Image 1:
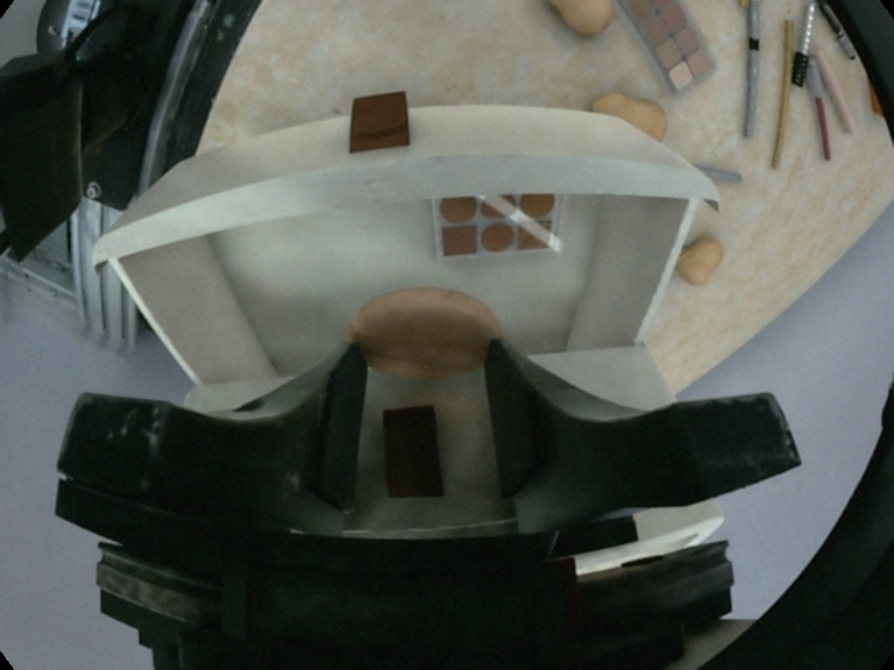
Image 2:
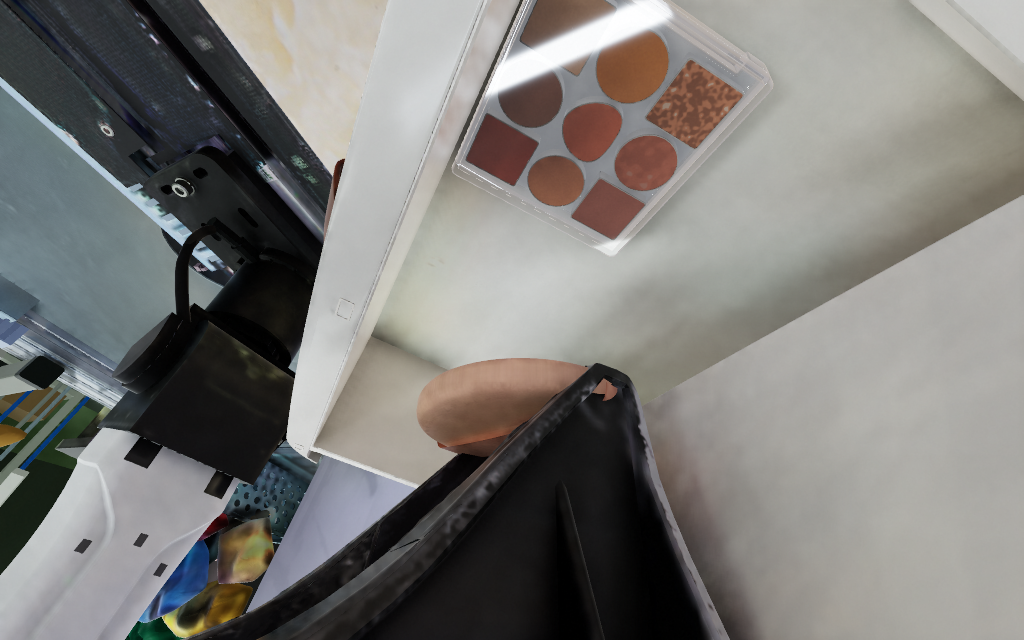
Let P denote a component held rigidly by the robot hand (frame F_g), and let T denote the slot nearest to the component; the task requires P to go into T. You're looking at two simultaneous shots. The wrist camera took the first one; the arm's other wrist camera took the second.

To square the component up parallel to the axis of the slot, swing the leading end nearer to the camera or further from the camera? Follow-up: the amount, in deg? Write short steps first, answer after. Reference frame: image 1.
If it were straight, the component would be seen about 46° from end-on
It's seen about 59° from end-on
Its back end leans 59 - 46 = 13° further from the camera, so its leading end points nearer to the camera
Final answer: 13° further
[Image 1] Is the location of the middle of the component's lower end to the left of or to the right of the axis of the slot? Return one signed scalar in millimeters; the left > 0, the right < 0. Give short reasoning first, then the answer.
Leading end at (425, 330), slot at (398, 300)
Gap along the axis ≈ 10.6 mm
Pushed straight in, it lands at (423, 311)
Its miss has a component of 24.9 px to the right
Scale that way ≈ 2.51 px/mm
Offset = 24.9 / 2.51 = 9.9 mm
Final answer: -9.9
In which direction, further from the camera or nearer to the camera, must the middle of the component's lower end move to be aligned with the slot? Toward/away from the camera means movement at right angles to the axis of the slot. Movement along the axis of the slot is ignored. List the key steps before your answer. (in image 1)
Image 1: leading end at (425, 330), slot at (398, 300)
Image 2: leading end at (525, 401), slot at (496, 375)
Let g be the gap along the axis, d the offset away from image 1's camera, and s the offset to the right in image 1
s ≈ 9.9 mm
In image 1 it looks 11.5 mm out along the axis: 0.66 g + 0.75 d - 0.04 s = 11.5
In image 2 it looks 9.7 mm across the axis (right is positive): 0.93 d + 0.37 s = 9.7
Solving: g = 10.6 mm, d = 6.5 mm
Final answer: Nearer
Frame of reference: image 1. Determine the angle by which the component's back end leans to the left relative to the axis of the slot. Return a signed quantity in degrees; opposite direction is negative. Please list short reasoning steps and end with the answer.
Leading end at (425, 330)
10 mm back along its center line: (425, 353)
If it were straight, that would be at (426, 349)
The difference has a component of 1.1 px to the left
At about 2.71 px/mm, that's 1.1 / 2.71 = 0.4 mm
Its back end leans asin(0.4 / 10) = 2° that way, so its leading end points to the right
Final answer: +2
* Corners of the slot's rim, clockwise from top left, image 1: (116, 257), (690, 199), (633, 343), (201, 382)
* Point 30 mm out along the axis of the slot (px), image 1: (398, 359)
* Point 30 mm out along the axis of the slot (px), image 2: (471, 468)
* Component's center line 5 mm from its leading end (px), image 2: (524, 418)
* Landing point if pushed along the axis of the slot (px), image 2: (531, 371)
